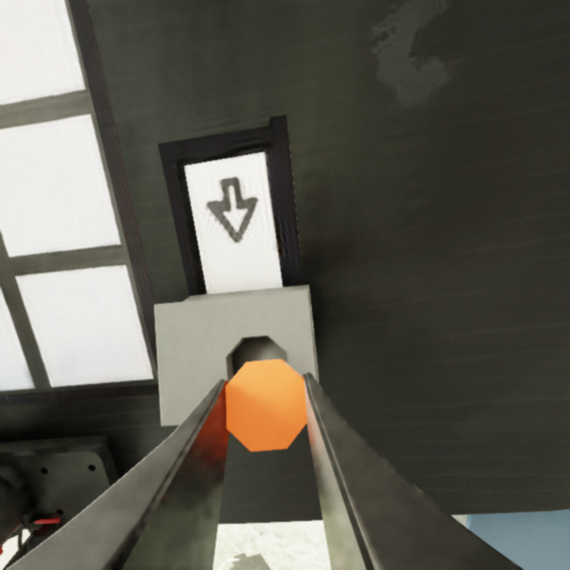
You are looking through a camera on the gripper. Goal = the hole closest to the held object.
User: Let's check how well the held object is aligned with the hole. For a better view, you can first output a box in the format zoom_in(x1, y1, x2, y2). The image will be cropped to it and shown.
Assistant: zoom_in(180, 300, 350, 470)
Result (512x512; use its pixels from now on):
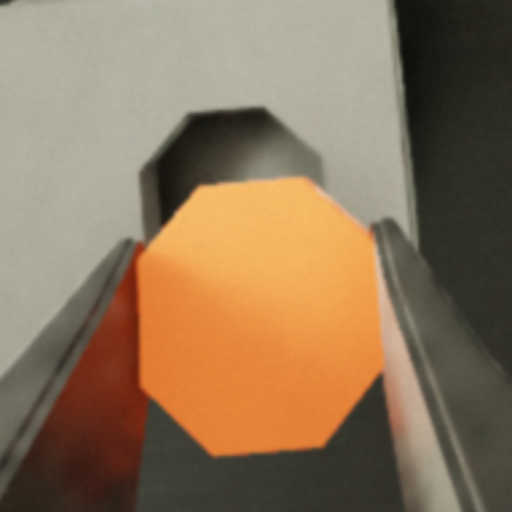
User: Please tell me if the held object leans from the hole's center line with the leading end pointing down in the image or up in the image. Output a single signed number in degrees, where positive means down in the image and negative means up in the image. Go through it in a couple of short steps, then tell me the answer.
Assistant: Leading end at [270, 291]
10 mm back along its center line: [265, 301]
If it were straight, that would be at [259, 314]
The difference has a component of 12.8 px up in the image
At about 8.2 px/mm, that's 12.8 / 8.2 = 1.6 mm
Its rear end leans asin(1.6 / 10) = 9° that way, so its leading end points down in the image
Final answer: 9
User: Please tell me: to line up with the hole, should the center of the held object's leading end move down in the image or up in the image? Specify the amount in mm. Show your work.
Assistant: Leading end at [270, 291], hole at [232, 203]
Gap along the axis ≈ 33.5 mm
Pushed straight in, it lands at [296, 234]
Its miss has a component of 30.2 px down in the image
Scale that way ≈ 5.92 px/mm
Offset = 30.2 / 5.92 = 5.1 mm
Final answer: up, 5.1 mm
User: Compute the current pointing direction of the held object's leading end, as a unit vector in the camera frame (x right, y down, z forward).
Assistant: [0.02, 0.23, 0.97]
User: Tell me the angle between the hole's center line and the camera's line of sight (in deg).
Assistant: 15 degrees
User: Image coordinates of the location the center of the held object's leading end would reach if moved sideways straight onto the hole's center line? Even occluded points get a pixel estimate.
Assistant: [190, 251]
